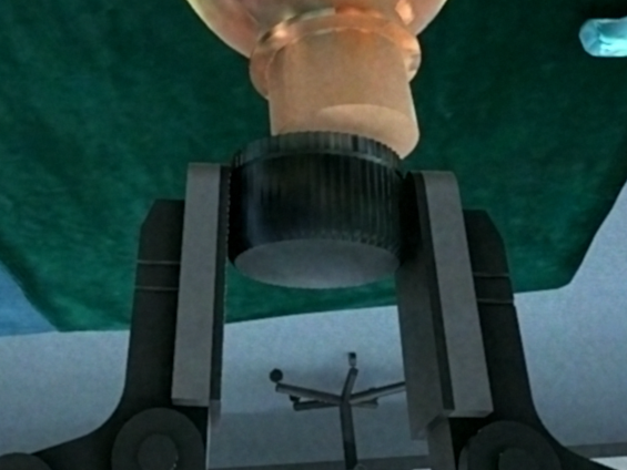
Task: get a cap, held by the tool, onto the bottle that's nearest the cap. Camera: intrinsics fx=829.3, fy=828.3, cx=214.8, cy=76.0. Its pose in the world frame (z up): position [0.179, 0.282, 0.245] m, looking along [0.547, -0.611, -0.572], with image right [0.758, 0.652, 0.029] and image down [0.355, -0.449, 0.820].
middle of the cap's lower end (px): [313, 168]
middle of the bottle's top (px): [345, 143]
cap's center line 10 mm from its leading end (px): [315, 224]
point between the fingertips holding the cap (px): [316, 225]
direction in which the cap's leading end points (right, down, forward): [0.04, -0.87, 0.50]
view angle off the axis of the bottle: 60°
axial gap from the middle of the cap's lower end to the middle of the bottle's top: 2.6 mm
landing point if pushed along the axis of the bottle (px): [312, 155]
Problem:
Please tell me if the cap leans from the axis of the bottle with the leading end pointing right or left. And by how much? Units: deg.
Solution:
4° right
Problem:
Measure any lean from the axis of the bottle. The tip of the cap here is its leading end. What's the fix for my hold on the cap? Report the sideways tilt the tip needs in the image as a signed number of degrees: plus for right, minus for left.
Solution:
-4°
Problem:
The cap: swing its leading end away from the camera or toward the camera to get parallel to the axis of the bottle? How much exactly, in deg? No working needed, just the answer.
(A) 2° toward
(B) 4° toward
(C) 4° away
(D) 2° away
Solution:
C
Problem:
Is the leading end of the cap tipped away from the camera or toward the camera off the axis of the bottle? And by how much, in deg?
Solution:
4° toward
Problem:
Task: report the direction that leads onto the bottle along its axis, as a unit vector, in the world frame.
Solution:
[0.00, 0.00, -1.00]
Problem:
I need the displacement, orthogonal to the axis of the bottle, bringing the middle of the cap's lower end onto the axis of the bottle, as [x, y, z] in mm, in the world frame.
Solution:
[1.4, 6.3, 0.0]
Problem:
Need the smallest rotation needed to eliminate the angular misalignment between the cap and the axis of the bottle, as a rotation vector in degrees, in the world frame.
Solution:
[-6, -1, 0]
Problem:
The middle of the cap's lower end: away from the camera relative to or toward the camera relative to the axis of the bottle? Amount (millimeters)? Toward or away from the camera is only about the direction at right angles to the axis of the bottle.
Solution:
2.9 mm away
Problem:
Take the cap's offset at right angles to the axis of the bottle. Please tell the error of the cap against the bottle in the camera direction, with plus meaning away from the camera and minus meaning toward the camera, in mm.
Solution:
+2.9 mm
